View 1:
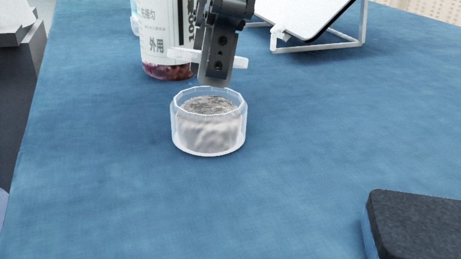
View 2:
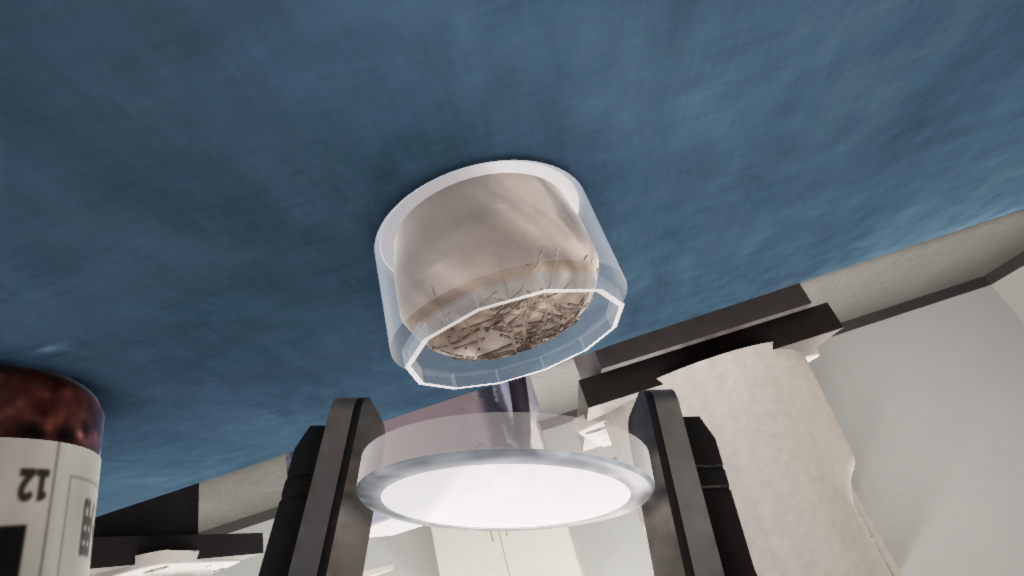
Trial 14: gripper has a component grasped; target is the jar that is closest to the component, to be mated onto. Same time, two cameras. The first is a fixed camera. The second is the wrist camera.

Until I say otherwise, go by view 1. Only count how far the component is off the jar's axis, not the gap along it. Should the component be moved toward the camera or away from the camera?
toward the camera

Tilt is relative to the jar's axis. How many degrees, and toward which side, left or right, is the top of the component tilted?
7 degrees, right

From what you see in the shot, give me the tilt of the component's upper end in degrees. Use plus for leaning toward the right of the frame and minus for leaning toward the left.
7°

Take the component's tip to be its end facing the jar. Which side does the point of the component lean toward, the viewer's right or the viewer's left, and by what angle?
The viewer's left, 7°

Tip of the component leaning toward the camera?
Yes

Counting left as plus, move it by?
-1.4 mm

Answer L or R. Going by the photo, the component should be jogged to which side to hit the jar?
R

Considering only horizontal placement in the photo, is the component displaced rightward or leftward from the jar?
It's displaced leftward.
